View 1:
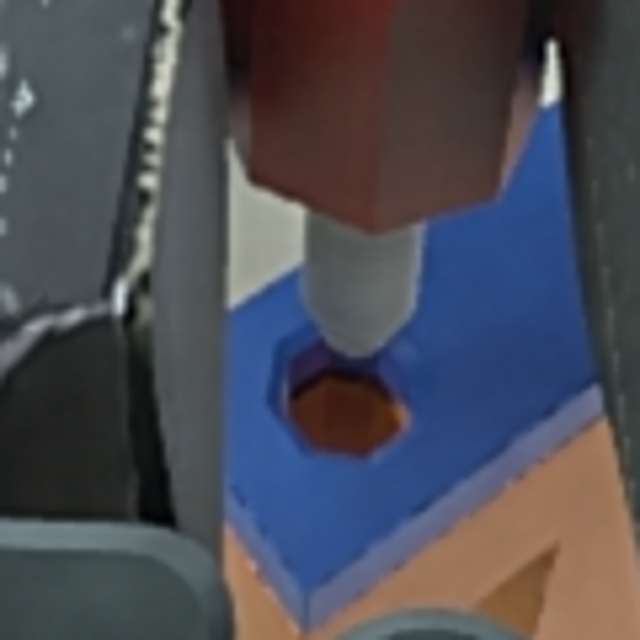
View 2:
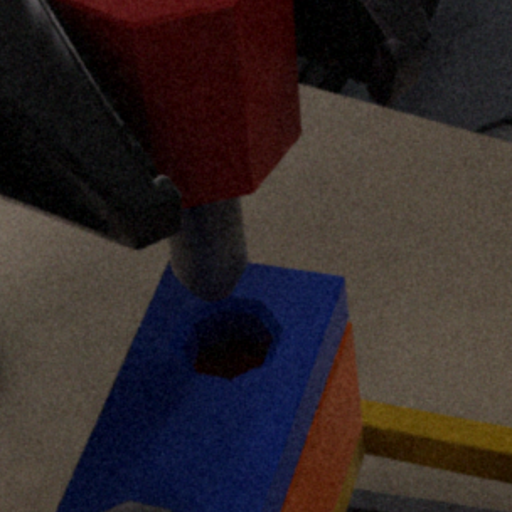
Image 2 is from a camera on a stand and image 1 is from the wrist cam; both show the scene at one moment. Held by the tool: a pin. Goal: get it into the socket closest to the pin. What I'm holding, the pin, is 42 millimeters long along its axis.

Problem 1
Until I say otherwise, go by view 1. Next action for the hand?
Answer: Swing the pin's rear end 5° toward the camera, pivoting on its bottom. Then push it straight in.
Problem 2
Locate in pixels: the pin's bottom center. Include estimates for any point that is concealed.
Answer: (355, 328)
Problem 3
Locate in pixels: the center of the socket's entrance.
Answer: (347, 386)
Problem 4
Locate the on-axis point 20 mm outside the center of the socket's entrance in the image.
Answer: (360, 218)
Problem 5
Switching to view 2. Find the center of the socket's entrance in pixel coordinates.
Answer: (226, 336)
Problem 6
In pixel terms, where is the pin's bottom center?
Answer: (213, 285)
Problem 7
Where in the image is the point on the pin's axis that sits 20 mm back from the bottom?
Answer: (191, 141)
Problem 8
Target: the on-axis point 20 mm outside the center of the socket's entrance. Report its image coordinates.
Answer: (196, 193)
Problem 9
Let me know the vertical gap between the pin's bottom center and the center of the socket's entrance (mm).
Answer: 8 mm
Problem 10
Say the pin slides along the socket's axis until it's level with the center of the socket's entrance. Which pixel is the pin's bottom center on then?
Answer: (223, 337)
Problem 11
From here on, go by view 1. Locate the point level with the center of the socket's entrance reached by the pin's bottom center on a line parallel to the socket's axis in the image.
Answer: (350, 388)
